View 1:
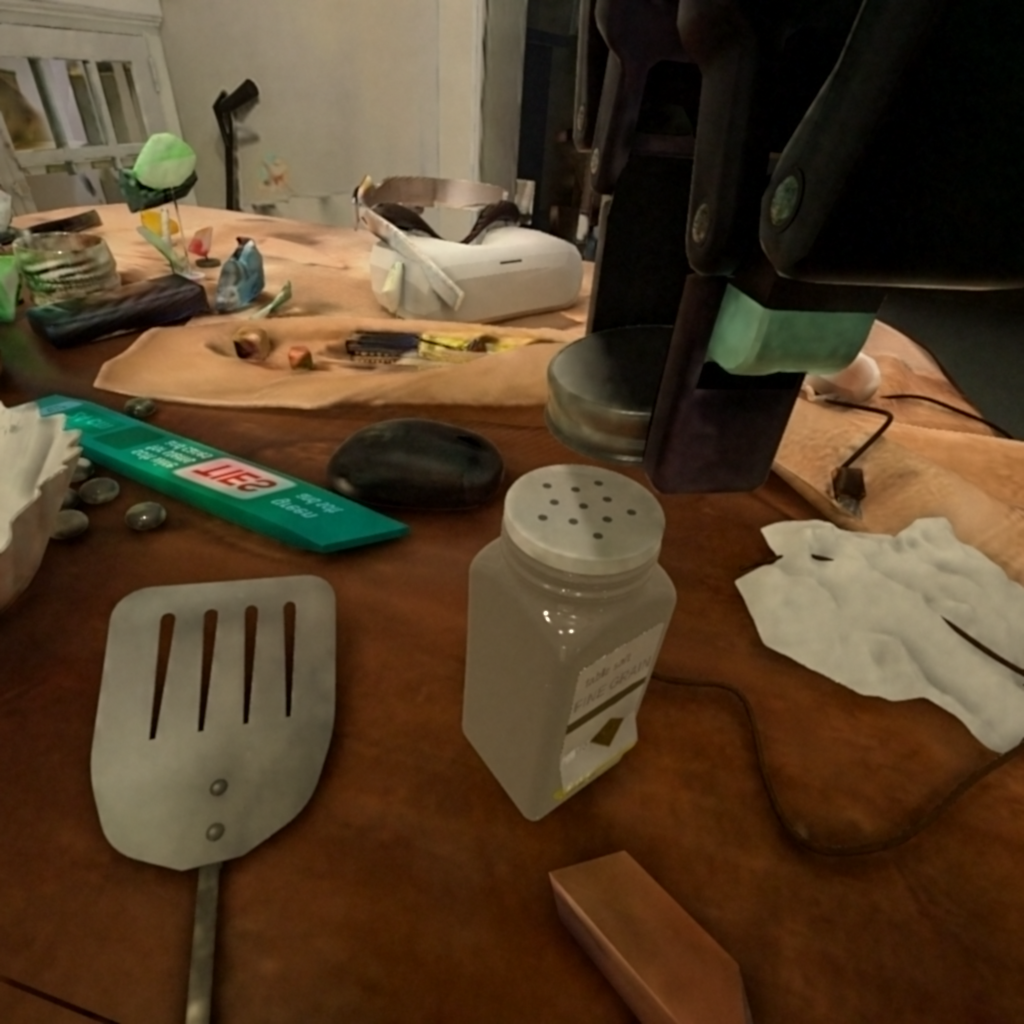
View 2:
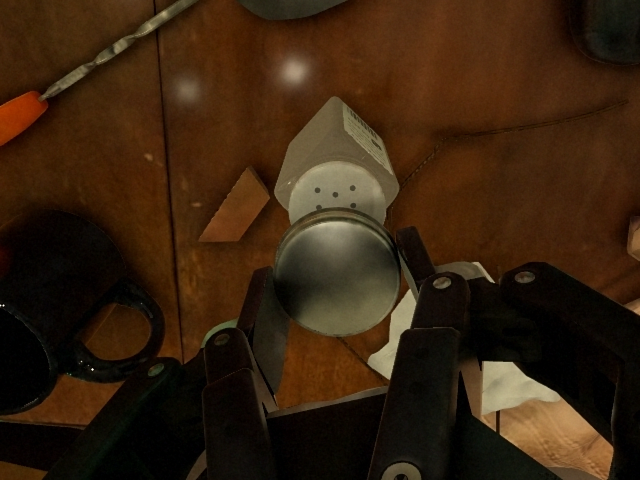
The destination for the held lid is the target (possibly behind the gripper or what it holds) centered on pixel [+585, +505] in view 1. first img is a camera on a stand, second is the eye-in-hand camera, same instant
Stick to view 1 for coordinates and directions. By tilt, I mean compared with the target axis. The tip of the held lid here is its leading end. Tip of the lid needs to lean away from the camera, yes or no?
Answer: No

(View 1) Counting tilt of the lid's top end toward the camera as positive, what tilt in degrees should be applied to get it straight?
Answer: -3°

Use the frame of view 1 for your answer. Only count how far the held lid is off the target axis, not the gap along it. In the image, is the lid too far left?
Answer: No

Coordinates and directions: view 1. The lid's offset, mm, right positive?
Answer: 9.9 mm

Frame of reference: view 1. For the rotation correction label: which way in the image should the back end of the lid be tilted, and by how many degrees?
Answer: Right, 8°

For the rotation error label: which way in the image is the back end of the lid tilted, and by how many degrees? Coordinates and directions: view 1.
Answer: Left, 8°
